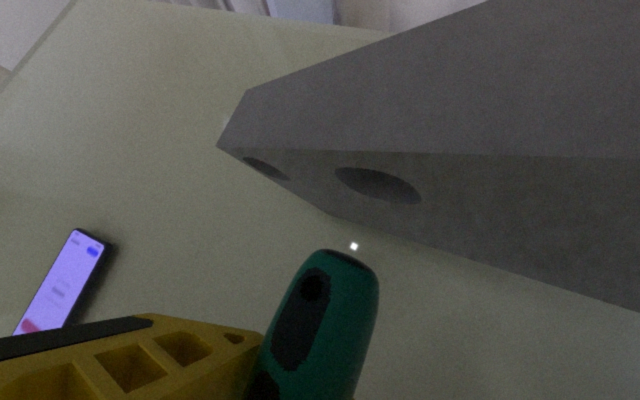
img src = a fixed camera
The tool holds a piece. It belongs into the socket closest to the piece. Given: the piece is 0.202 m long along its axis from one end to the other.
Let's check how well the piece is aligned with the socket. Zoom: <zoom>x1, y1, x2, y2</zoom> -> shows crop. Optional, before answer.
<zoom>220, 10, 610, 400</zoom>
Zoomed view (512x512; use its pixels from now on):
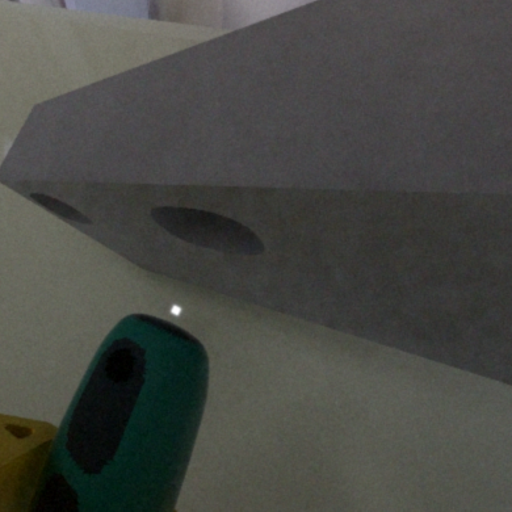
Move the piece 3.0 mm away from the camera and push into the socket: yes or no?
Yes. It's already straight, so go ahead.
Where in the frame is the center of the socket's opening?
(203, 232)
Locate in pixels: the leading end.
(169, 321)
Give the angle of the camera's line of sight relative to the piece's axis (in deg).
88.8
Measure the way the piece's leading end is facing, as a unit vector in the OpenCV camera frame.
[0.40, -0.90, 0.20]
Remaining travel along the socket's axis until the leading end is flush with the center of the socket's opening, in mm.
26.2 mm
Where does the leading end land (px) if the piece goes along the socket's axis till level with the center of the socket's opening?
(206, 229)
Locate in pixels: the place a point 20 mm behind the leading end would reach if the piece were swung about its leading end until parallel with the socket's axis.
(138, 400)
